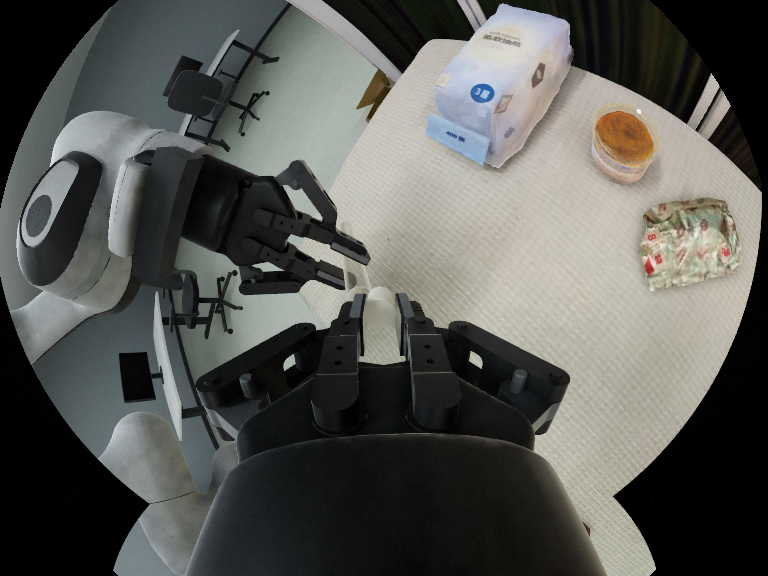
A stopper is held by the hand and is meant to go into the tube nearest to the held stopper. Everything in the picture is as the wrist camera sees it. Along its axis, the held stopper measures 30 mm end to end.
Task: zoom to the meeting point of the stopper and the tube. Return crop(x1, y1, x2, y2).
crop(310, 260, 420, 370)
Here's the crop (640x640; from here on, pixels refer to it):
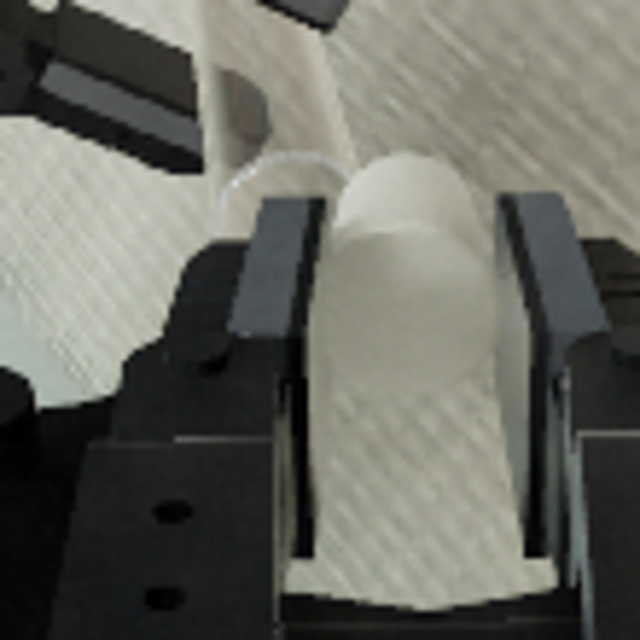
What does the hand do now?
Tilt the stopper's tail end 6 degrees right and 13 degrees farther from the camera, pivoting on its leading end. Move the stopper 13.7 mm left and 5.1 mm farther from the camera. Then guide it straight in.
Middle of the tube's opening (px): [293, 222]
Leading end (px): [406, 216]
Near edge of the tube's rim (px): [276, 164]
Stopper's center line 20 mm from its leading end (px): [408, 278]
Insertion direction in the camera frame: [-0.18, -0.47, 0.86]
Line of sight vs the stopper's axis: 19 degrees
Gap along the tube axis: 13.7 mm
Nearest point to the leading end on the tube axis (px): [305, 280]
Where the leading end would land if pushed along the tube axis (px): [388, 161]
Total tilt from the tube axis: 14 degrees
